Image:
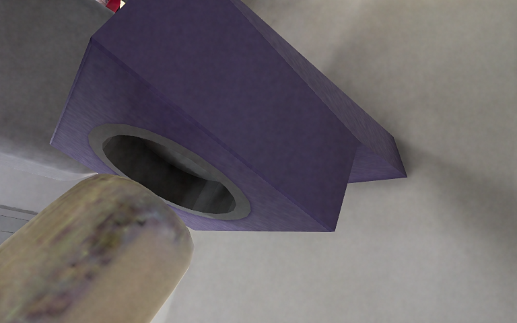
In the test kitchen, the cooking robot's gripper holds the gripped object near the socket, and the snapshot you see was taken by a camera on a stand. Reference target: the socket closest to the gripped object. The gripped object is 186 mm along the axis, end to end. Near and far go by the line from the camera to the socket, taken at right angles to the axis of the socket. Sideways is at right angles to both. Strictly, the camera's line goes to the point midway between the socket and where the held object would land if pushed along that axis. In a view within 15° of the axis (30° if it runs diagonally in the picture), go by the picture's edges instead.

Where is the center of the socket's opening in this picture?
(168, 180)

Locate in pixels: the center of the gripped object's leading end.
(150, 208)

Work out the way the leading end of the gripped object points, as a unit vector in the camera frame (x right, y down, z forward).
[0.49, -0.66, 0.57]

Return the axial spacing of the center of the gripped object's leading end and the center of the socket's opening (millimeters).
10.4 mm

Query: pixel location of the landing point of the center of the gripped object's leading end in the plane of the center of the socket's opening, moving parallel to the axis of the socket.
(166, 181)

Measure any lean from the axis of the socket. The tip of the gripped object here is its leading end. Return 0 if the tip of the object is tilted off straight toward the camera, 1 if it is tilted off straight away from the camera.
1

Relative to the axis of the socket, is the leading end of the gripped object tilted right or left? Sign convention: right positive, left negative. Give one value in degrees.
12

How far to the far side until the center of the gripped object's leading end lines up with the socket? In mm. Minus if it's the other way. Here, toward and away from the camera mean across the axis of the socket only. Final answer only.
-2.6
